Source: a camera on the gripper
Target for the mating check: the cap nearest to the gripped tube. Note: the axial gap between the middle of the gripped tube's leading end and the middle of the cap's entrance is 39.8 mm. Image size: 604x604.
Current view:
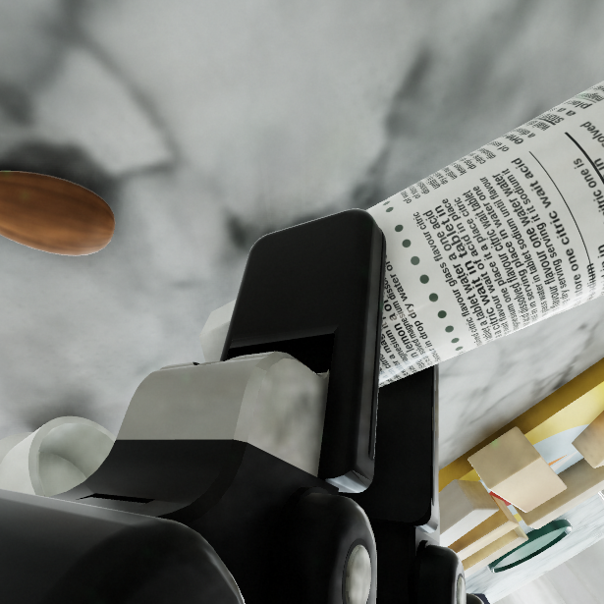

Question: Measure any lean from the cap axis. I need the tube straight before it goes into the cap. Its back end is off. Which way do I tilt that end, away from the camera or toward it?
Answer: Away from the camera.
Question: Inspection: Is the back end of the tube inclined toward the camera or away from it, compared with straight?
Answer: The back end is inclined 10° toward the camera.
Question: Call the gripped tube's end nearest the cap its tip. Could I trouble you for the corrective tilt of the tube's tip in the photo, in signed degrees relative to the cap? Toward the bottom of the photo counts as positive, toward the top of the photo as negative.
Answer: +10°
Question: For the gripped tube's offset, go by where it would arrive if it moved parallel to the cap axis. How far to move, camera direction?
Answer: 2 mm away from the camera.
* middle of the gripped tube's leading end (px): (238, 366)
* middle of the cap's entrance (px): (91, 474)
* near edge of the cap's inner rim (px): (50, 505)
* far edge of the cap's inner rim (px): (122, 451)
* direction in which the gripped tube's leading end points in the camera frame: [-0.86, 0.43, 0.28]
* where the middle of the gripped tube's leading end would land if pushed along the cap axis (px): (88, 478)
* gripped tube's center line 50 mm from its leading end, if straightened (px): (450, 208)
